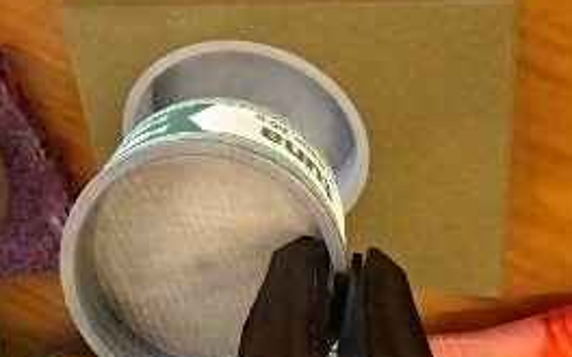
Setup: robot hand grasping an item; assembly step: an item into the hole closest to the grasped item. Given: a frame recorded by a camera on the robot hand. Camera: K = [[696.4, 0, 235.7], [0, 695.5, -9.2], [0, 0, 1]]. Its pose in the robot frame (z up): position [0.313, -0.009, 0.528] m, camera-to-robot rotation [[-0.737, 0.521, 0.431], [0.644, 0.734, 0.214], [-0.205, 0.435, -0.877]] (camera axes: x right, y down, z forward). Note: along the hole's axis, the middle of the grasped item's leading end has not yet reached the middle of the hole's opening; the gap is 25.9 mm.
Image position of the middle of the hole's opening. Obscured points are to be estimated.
(242, 149)
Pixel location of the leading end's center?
(221, 210)
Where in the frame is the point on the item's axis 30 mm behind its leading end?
(201, 276)
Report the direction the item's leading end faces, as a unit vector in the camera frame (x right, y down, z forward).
[0.13, -0.18, 0.97]
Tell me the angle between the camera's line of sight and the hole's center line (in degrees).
41 degrees
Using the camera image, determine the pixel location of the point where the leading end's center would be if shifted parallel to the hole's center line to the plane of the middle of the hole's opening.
(240, 149)
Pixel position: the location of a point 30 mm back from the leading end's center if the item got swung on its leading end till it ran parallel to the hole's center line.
(192, 304)
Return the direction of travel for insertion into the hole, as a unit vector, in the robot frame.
[0.00, 0.00, -1.00]
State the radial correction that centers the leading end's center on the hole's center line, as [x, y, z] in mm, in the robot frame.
[-0.2, 0.4, 0.0]
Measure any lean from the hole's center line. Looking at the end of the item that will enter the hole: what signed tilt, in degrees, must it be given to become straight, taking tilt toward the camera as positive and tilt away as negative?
16°
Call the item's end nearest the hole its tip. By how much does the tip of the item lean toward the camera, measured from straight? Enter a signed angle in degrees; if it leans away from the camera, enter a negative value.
-16°
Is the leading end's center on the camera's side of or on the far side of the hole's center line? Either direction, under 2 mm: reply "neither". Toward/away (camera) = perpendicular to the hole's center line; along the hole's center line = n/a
neither
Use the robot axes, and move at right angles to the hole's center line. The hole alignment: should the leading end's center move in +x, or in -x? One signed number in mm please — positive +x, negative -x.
-0.2
